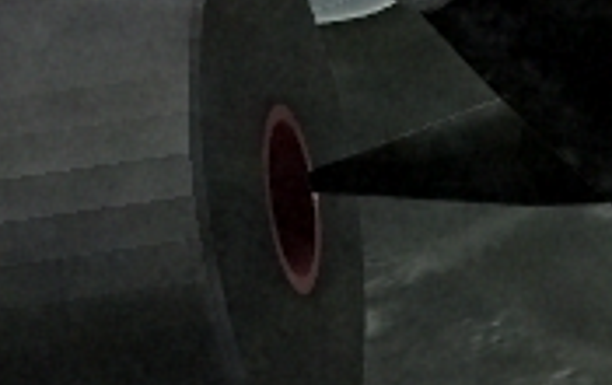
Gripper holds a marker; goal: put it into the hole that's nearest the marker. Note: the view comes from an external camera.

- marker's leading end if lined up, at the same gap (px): [321, 194]
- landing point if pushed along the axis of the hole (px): [278, 186]
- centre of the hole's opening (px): [293, 198]
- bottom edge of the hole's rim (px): [304, 277]
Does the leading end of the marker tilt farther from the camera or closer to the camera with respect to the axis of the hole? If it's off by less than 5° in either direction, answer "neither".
neither
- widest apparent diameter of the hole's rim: 159 px
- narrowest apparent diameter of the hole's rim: 42 px
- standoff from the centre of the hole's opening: 2.0 mm
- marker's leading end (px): [307, 182]
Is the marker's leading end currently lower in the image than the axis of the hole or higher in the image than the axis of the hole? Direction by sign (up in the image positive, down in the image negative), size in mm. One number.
0.9
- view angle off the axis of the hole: 75°
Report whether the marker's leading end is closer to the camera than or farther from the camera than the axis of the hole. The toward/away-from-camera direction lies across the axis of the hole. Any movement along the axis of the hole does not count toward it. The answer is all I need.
closer
